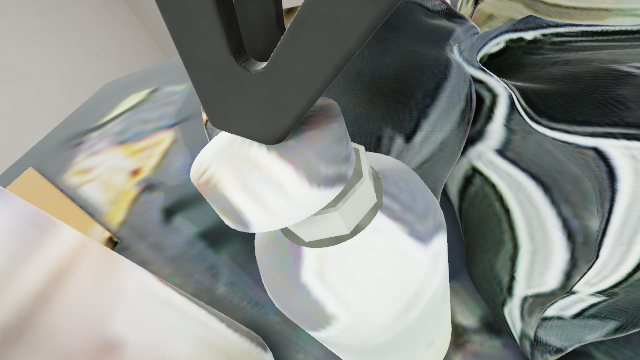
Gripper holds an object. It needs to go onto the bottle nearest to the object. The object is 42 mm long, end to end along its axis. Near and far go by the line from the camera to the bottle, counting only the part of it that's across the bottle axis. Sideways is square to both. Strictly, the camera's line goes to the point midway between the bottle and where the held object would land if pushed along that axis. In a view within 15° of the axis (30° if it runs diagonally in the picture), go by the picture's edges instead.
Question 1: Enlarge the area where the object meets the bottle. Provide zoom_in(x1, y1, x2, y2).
zoom_in(160, 30, 450, 320)
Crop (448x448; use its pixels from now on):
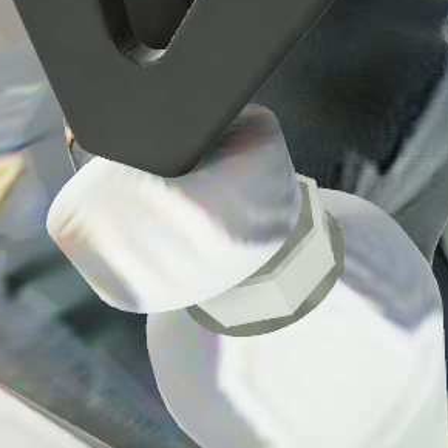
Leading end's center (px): (195, 227)
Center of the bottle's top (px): (239, 221)
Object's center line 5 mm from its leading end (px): (182, 204)
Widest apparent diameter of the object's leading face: 227 px
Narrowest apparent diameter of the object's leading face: 123 px
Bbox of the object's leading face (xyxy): [94, 164, 302, 316]
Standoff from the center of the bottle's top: 5.8 mm
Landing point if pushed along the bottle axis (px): (208, 249)
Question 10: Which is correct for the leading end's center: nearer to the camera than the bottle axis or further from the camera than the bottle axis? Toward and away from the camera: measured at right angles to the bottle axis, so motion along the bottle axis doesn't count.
Nearer
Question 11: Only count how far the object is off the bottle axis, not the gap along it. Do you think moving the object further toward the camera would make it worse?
Yes
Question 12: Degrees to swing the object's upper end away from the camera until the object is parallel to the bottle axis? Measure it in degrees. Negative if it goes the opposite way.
-7
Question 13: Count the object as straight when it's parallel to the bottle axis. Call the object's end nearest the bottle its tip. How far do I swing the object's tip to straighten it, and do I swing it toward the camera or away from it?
7°, away from the camera
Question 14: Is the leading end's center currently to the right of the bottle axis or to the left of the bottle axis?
Left
